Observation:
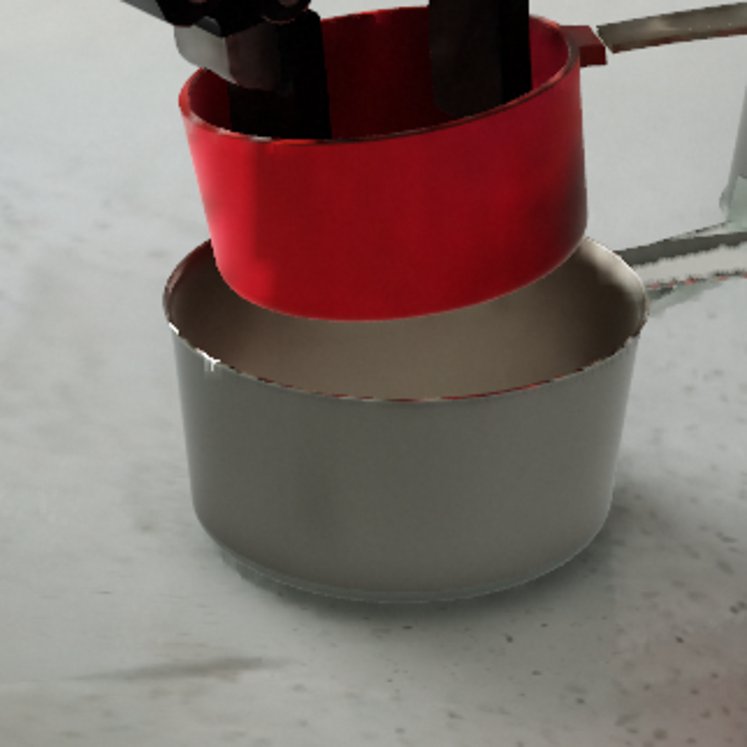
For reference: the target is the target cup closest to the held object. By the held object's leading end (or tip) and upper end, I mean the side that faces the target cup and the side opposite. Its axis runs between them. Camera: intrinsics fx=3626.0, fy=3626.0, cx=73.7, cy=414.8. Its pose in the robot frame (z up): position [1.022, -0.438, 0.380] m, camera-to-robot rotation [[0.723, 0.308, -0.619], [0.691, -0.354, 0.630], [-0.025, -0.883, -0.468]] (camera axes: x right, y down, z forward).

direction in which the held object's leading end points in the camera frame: [0.15, 0.91, 0.39]
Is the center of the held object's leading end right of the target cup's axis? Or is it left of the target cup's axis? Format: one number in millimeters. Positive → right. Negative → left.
-0.3
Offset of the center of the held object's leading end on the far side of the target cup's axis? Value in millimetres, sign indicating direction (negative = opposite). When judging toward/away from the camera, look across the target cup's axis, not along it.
1.0
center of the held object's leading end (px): (404, 256)
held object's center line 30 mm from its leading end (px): (384, 101)
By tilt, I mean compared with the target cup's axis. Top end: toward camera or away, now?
away
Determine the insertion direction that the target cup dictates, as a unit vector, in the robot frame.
[0.00, 0.00, -1.00]
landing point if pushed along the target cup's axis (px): (403, 293)
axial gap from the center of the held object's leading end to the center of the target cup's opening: 7.6 mm
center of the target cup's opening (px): (405, 295)
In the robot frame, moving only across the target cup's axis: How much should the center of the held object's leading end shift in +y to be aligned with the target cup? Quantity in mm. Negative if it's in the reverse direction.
-0.6
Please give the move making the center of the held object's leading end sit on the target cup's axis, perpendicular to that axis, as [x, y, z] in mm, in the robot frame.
[0.9, -0.6, 0.0]
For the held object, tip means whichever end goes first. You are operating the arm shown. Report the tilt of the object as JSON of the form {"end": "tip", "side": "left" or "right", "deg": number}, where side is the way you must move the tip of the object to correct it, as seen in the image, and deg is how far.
{"end": "tip", "side": "left", "deg": 7.9}
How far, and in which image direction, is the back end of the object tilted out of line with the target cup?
7.9° to the left
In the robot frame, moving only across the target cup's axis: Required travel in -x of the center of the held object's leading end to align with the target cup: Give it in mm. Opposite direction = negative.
-0.9
